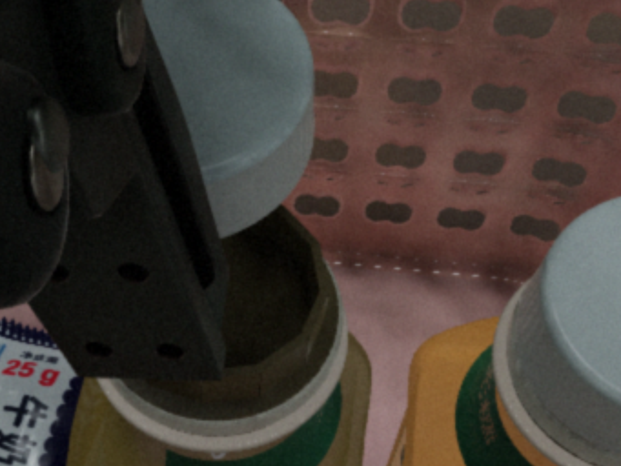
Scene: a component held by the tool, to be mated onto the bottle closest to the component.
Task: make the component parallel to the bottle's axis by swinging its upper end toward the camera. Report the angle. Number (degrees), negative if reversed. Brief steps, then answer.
If it were straight, the component would be seen about 40° from end-on
It's seen about 41° from end-on
Its upper end leans 41 - 40 = 1° away from the camera, so its leading end points toward the camera
Answer: +1

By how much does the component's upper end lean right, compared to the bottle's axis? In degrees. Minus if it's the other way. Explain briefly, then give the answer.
Leading end at (174, 133)
10 mm back along its center line: (169, 81)
If it were straight, that would be at (170, 82)
The difference has a component of 1.1 px left
At about 7.59 px/mm, that's 1.1 / 7.59 = 0.1 mm
Its upper end leans asin(0.1 / 10) = 1° that way, so its leading end points right
Answer: -1

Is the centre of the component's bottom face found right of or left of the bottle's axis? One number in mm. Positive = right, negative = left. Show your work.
Leading end at (174, 133), bottle at (216, 278)
Gap along the axis ≈ 14.5 mm
Pushed straight on, it lands at (180, 196)
Its miss has a component of 30.7 px left
Scale that way ≈ 6.63 px/mm
Offset = 30.7 / 6.63 = 4.6 mm
Answer: -4.6

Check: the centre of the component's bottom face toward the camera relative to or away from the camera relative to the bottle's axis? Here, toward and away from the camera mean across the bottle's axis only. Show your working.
Leading end at (174, 133), bottle at (216, 278)
Gap along the axis ≈ 14.5 mm
Pushed straight on, it lands at (180, 196)
Its miss has a component of 84.9 px away from the camera
Scale that way ≈ 5.55 px/mm
Offset = 84.9 / 5.55 = 15.3 mm
Answer: Away
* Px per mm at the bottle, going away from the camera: 5.8
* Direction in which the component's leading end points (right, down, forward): [0.06, 0.42, 0.91]
